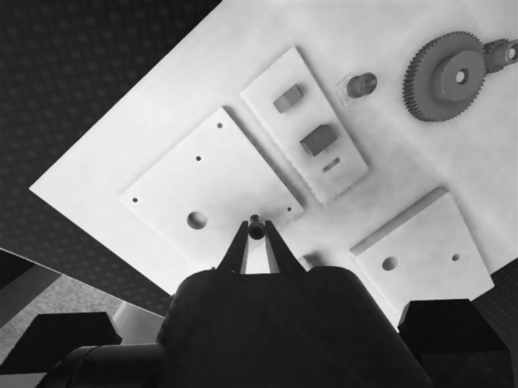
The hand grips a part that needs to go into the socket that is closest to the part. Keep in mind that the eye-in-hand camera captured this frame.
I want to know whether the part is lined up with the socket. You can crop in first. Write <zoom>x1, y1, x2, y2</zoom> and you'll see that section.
<zoom>210, 160, 310, 260</zoom>
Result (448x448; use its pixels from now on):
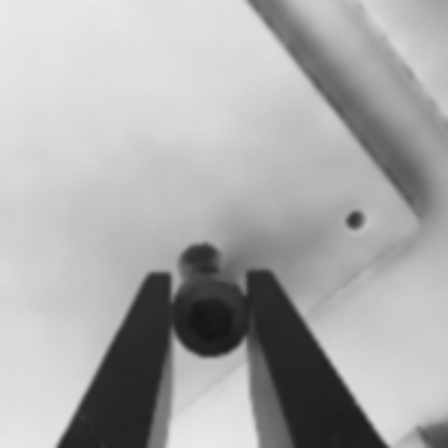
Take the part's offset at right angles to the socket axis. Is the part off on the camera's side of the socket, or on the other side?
the other side
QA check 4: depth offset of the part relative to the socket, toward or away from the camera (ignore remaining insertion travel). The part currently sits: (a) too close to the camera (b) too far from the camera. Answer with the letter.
b
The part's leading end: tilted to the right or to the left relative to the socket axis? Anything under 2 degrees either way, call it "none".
none
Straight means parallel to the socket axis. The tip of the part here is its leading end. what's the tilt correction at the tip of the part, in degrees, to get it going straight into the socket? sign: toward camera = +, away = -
+16°
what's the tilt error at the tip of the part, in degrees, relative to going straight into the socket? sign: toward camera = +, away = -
-16°
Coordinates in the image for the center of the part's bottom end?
(206, 286)
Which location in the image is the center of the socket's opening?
(201, 264)
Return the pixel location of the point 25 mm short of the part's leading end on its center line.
(210, 315)
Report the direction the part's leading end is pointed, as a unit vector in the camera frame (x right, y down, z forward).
[-0.04, -0.05, 1.00]
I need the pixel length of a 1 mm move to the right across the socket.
5.1
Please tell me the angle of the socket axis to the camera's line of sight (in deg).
26 degrees
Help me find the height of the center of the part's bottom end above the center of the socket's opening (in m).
0.0035 m
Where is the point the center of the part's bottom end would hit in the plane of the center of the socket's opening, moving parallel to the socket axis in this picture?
(204, 278)
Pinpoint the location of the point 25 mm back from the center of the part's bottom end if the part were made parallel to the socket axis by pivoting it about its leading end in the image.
(219, 353)
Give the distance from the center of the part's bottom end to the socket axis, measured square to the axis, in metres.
0.0030 m
